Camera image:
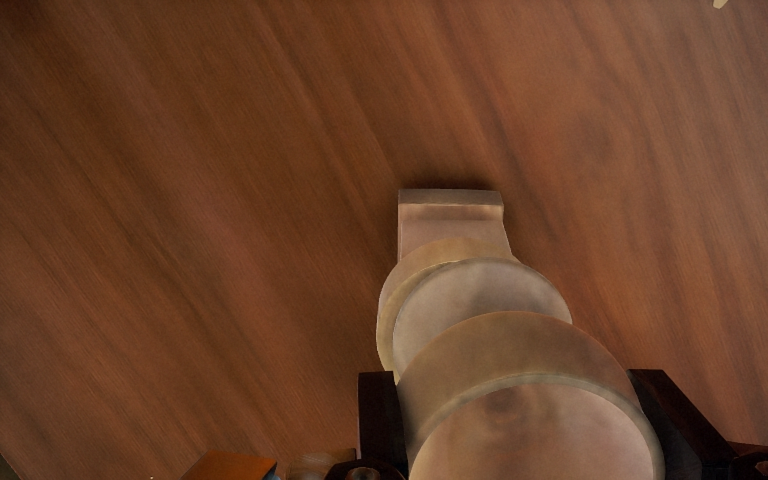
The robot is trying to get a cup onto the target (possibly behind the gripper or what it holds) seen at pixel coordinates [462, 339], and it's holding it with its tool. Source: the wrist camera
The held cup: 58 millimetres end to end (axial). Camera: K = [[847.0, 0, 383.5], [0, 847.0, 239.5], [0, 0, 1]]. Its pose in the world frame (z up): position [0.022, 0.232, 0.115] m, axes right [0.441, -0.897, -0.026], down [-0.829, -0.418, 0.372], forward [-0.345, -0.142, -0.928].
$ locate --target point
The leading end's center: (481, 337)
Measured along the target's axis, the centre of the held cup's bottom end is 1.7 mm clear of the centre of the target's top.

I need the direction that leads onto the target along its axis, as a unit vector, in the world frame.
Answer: [0.00, 0.00, -1.00]
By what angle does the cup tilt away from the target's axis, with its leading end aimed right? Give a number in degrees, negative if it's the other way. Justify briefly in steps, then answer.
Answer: Leading end at (481, 337)
50 mm back along its center line: (523, 466)
If it were straight, that would be at (503, 471)
The difference has a component of 20.0 px right
At about 5.65 px/mm, that's 20.0 / 5.65 = 3.5 mm
Its back end leans asin(3.5 / 50) = 4° that way, so its leading end points left
Answer: -4
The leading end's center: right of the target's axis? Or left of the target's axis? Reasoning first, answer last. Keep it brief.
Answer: Leading end at (481, 337), target at (462, 339)
Gap along the axis ≈ 1.7 mm
Pushed straight on, it lands at (480, 333)
Its miss has a component of 19.3 px right
Scale that way ≈ 4.26 px/mm
Offset = 19.3 / 4.26 = 4.5 mm
Answer: right
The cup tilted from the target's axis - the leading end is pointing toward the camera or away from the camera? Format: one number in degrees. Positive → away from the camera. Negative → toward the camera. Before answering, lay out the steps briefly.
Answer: If it were straight, the cup would be seen about 29° from end-on
It's seen about 29° from end-on
Its back end leans 29 - 29 = 0°
Answer: 0
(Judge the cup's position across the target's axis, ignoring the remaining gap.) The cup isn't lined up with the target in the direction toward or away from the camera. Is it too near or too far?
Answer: Too near
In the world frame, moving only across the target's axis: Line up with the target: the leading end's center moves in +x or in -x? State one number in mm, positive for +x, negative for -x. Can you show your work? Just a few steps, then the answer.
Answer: Move right ≈ -4.5 mm, along [0.58, -0.81, 0.00]
Move away from the camera ≈ 0.9 mm, along [-0.81, -0.58, 0.00]
x: -4.5 × 0.58 + 0.9 × -0.81 = -3.3 mm
Answer: -3.3
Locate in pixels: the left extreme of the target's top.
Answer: (376, 351)
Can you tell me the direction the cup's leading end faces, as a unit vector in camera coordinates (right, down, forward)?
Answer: [-0.04, -0.35, 0.93]
